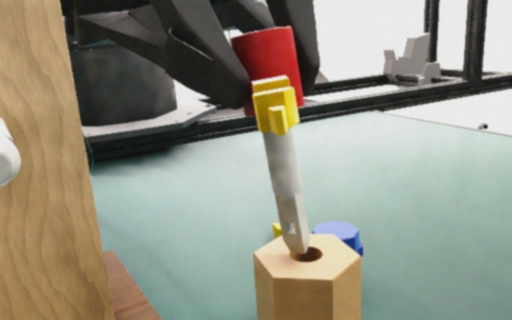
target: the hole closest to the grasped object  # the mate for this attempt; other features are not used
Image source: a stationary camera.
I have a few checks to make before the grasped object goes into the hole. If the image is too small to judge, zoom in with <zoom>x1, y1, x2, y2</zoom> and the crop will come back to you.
<zoom>230, 140, 390, 300</zoom>
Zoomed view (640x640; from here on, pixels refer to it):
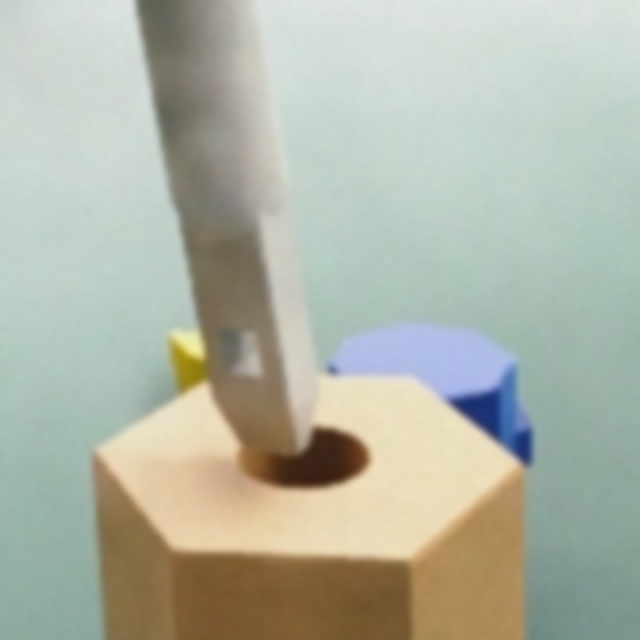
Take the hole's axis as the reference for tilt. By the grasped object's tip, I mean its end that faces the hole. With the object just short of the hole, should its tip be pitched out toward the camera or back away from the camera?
Back away from the camera
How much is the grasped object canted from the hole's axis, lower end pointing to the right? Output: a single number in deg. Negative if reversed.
7
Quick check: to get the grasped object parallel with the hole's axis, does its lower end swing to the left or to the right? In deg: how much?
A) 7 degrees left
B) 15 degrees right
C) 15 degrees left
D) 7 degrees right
A
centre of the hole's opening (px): [303, 456]
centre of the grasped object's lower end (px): [275, 449]
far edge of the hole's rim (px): [301, 424]
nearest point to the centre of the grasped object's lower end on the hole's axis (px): [302, 441]
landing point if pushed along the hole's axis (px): [275, 463]
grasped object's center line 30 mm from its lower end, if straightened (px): [262, 116]
